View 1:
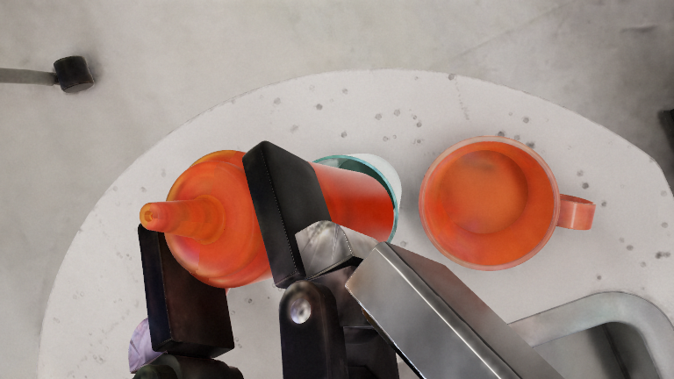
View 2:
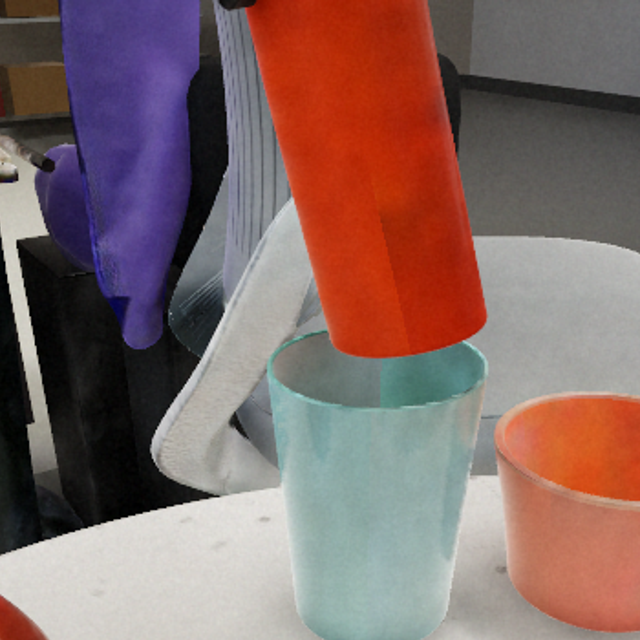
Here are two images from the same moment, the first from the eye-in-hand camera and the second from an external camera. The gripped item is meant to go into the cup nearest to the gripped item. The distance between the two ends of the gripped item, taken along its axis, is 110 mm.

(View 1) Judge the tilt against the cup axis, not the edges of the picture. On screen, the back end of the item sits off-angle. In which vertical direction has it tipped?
Up

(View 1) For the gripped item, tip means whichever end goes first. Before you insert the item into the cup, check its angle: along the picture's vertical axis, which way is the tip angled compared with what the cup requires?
Down

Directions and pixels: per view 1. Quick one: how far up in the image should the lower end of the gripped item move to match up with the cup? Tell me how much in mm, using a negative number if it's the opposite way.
-1.0

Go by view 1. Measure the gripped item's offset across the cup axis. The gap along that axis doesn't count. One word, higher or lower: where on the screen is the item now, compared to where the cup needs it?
higher

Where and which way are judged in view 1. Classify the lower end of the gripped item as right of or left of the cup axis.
right

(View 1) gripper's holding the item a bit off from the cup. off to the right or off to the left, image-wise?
to the right

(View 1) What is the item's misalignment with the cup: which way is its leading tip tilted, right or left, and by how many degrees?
Right, 9 degrees
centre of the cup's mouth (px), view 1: (338,214)
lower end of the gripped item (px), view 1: (352,215)
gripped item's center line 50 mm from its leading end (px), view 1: (297,226)
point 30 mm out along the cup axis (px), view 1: (320,229)
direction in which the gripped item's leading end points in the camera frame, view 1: [0.36, -0.02, 0.93]
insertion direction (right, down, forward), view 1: [0.21, -0.13, 0.97]
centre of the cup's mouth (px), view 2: (377,362)
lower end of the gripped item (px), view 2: (409,332)
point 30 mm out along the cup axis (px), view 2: (379,225)
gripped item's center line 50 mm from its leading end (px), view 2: (371,86)
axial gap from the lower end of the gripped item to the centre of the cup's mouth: 6.2 mm
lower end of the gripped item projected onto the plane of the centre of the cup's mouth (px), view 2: (408,359)
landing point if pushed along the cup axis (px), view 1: (355,212)

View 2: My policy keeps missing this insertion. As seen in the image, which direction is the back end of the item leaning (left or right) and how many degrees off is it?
Left, 10 degrees

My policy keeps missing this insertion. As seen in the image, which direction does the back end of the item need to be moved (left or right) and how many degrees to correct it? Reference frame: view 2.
Right, 10 degrees

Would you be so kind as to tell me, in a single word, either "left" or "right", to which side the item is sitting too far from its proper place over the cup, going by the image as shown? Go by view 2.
right

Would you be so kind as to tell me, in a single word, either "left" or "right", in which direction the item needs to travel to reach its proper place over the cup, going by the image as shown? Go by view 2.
left

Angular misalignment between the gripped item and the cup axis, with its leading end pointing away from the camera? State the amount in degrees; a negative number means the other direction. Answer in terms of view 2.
-4

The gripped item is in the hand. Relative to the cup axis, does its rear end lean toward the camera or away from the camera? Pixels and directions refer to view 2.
away
